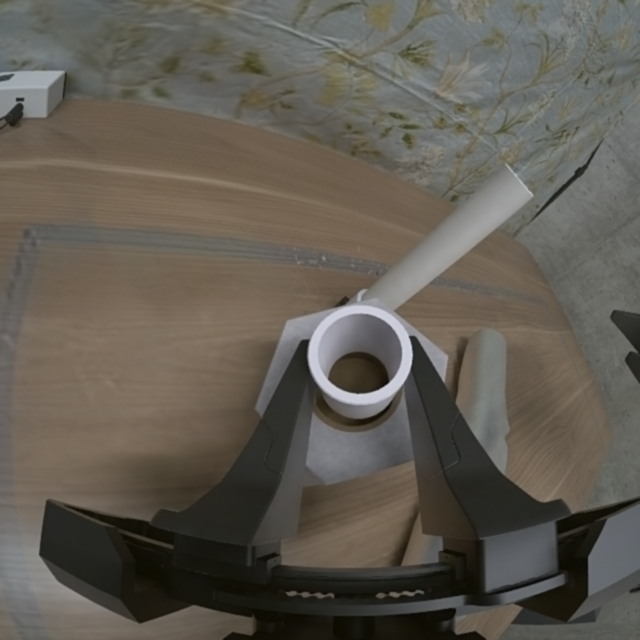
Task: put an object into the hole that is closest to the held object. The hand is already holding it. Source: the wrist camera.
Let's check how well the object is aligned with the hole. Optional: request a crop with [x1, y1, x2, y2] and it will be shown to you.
[250, 290, 440, 480]
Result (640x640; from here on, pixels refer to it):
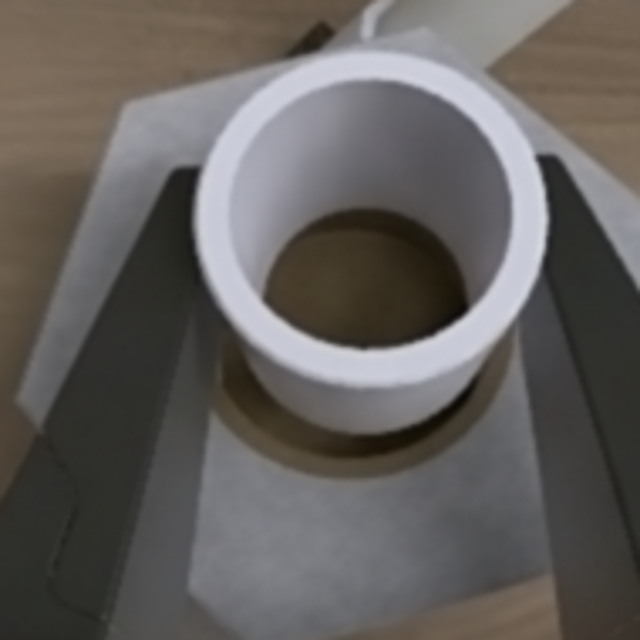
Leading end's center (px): (365, 305)
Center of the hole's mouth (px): (350, 314)
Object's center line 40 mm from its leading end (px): (370, 211)
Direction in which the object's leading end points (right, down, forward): [0.10, 0.40, 0.91]
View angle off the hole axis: 16 degrees
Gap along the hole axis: 2.8 mm
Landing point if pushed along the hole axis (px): (364, 311)
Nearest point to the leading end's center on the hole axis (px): (350, 308)
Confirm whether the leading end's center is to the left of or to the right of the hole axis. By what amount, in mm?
Right, 1.9 mm
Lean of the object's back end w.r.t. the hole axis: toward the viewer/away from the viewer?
Toward
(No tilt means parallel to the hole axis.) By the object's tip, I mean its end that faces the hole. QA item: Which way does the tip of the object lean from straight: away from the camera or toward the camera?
The tip leans 4° away from the camera.
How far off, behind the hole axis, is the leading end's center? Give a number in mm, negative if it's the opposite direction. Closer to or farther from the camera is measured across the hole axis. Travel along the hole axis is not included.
0.5
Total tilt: 4 degrees
